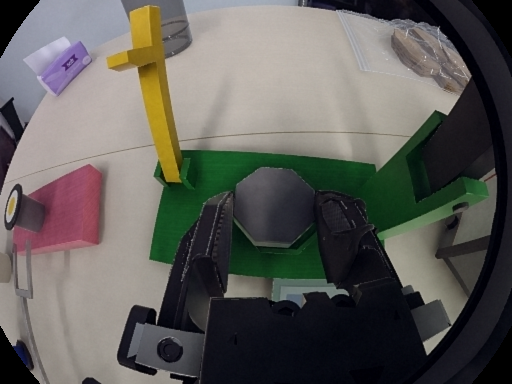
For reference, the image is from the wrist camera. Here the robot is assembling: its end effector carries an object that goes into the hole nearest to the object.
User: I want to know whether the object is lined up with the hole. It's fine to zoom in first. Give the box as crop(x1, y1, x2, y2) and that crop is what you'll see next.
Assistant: crop(170, 150, 360, 340)
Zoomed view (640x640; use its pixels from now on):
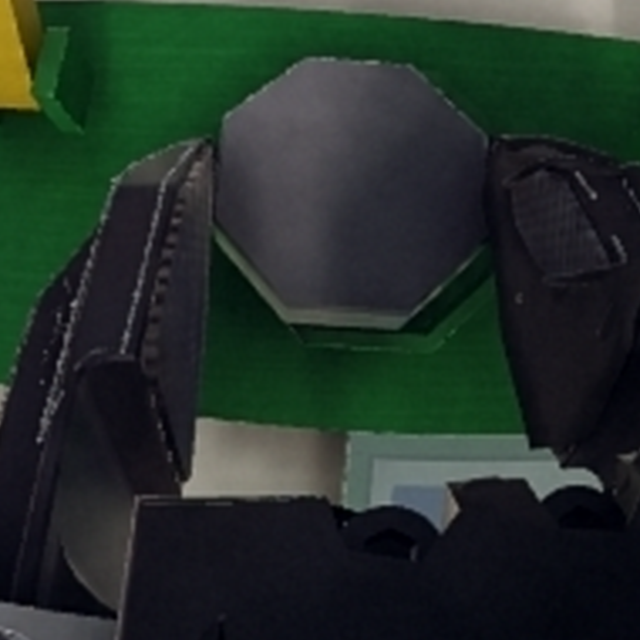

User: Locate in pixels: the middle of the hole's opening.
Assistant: (377, 199)

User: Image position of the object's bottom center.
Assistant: (348, 202)

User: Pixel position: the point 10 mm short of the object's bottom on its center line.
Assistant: (354, 179)

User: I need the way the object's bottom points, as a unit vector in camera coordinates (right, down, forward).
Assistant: [-0.01, 0.45, 0.90]

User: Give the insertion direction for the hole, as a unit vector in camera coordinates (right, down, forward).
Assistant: [0.02, 0.36, 0.93]

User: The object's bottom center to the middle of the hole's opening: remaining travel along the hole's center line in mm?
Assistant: 5 mm

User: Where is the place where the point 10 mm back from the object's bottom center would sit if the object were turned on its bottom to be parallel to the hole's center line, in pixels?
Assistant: (352, 184)

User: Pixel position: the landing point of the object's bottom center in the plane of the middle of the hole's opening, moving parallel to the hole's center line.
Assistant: (347, 209)

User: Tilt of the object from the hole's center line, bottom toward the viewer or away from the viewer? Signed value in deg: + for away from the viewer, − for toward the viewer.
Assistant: -5

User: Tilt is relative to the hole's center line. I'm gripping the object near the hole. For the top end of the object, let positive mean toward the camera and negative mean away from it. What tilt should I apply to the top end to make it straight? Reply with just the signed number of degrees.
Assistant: 5

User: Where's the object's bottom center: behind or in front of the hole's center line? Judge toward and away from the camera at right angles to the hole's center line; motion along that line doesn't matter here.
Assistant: in front

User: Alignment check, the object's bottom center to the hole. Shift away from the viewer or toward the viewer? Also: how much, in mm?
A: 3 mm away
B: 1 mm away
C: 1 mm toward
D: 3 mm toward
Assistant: A
